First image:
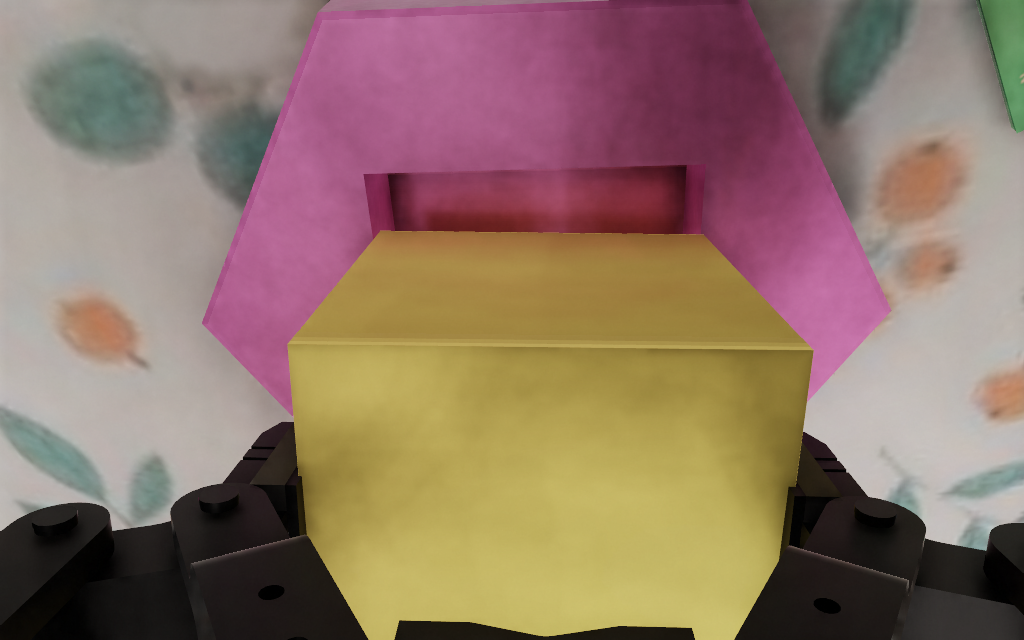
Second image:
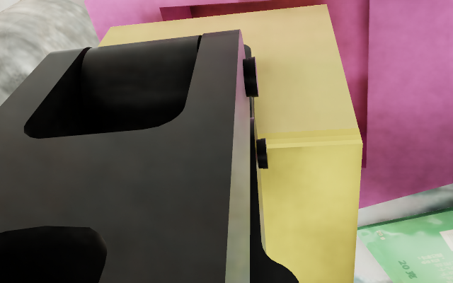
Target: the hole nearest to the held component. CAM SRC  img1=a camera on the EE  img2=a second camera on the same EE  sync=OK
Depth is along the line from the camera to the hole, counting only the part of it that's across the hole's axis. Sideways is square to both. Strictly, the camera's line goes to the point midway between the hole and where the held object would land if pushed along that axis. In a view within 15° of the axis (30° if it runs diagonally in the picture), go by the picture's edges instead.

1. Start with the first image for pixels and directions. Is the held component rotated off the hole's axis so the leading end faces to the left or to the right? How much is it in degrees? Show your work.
Leading end at (540, 387)
50 mm back along its center line: (540, 505)
If it were straight, that would be at (537, 559)
The difference has a component of 1.8 px to the right
At about 5.83 px/mm, that's 1.8 / 5.83 = 0.3 mm
Its rear end leans asin(0.3 / 50) = 0° that way
So: 0 degrees
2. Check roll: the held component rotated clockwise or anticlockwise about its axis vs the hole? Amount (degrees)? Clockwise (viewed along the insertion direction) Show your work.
Across its leading end, its midline runs from (387, 384) to (694, 389)
Matched to the hole, that would run from (387, 390) to (695, 383)
So it's rolled about 2° clockwise
So: clockwise, 2 degrees
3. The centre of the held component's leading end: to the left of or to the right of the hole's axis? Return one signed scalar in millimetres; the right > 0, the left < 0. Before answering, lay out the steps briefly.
Leading end at (540, 387), hole at (538, 318)
Gap along the axis ≈ 9.0 mm
Pushed straight in, it lands at (540, 363)
Its miss has a component of 2.4 px to the right
Scale that way ≈ 4.33 px/mm
Offset = 2.4 / 4.33 = 0.6 mm
So: +0.6
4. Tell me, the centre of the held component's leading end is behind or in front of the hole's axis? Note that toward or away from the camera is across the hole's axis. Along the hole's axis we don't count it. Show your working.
The first image: leading end at (540, 387), hole at (538, 318)
The second image: leading end at (229, 104), hole at (267, 92)
Let g be the gap along the axis, d the offset away from the first image's camera, and s the offset to the right in the first image
s ≈ 0.6 mm
In the first image it looks 15.5 mm out along the axis: 0.53 g + 0.85 d = 15.5
In the second image it looks -11.2 mm across the axis (right is positive): -0.9 d + 0.43 s = -11.2
Solving: g = 8.8 mm, d = 12.7 mm
So: behind
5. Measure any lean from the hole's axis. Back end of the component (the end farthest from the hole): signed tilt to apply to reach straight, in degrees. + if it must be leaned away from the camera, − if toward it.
14°
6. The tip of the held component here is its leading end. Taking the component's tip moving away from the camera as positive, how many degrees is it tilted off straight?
14°
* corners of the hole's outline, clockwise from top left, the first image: (362, 174), (708, 164), (684, 438), (403, 441)
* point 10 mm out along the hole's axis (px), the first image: (538, 343)
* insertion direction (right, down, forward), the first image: [0.04, -0.53, 0.84]
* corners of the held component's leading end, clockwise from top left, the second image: (110, 26), (326, 3), (326, 168), (159, 176)
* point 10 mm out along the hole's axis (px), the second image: (261, 107)
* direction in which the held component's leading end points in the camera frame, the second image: [0.08, -0.63, 0.78]
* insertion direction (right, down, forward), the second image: [0.31, -0.62, 0.72]
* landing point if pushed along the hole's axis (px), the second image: (236, 92)
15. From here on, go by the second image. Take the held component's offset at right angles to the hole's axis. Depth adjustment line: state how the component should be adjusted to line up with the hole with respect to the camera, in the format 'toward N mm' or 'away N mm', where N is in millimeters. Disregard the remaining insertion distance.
toward 6.6 mm
